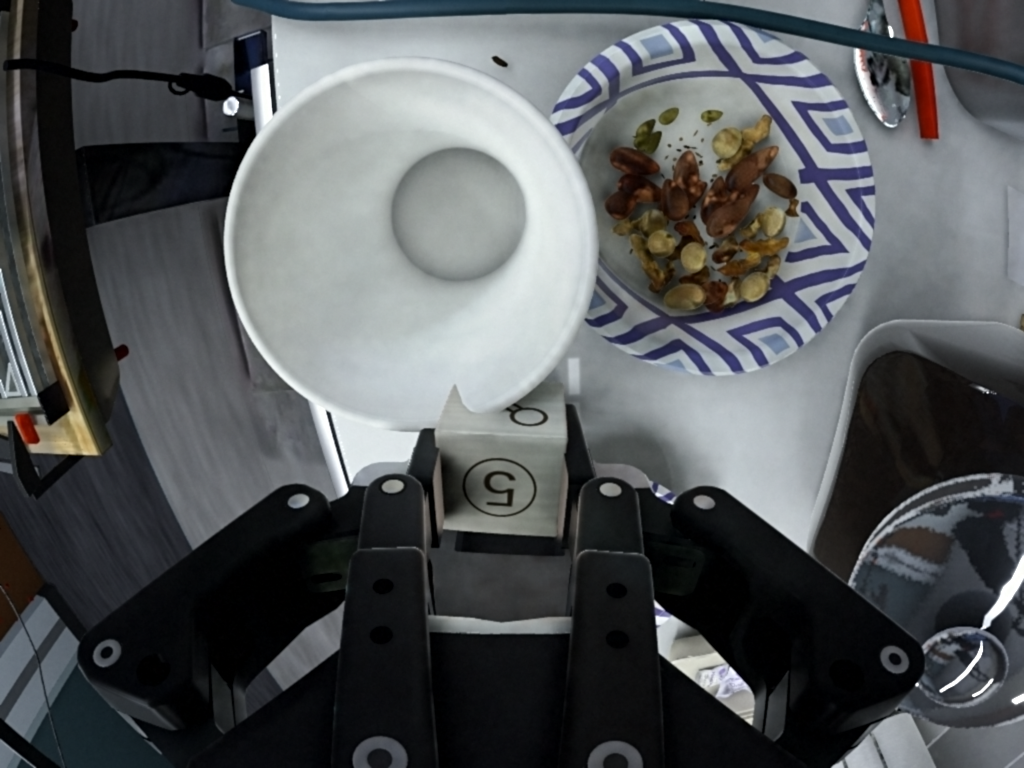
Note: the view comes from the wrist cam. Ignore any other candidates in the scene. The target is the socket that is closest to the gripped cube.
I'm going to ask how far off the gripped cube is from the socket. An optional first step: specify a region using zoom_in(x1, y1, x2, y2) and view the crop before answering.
zoom_in(350, 380, 630, 660)
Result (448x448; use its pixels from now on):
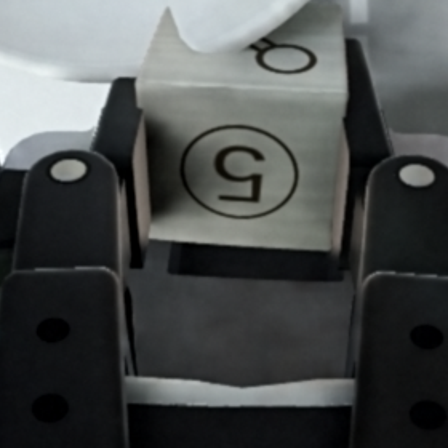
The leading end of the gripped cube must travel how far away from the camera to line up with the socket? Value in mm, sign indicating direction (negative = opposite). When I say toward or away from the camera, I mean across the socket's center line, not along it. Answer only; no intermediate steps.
7.4
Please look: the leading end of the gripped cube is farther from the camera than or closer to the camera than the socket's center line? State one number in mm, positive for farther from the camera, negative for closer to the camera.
-7.4
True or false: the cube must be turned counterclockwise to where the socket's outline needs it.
True
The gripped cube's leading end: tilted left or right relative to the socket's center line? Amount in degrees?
Right, 1°
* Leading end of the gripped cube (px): (245, 189)
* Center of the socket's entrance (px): (256, 222)
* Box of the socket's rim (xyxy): [166, 169, 344, 282]
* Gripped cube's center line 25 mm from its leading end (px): (247, 67)
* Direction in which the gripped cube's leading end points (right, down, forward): [-0.03, 0.90, 0.43]
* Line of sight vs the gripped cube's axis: 51°
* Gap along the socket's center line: 13.8 mm
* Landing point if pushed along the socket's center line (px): (242, 247)
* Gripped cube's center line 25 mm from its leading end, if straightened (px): (251, 66)
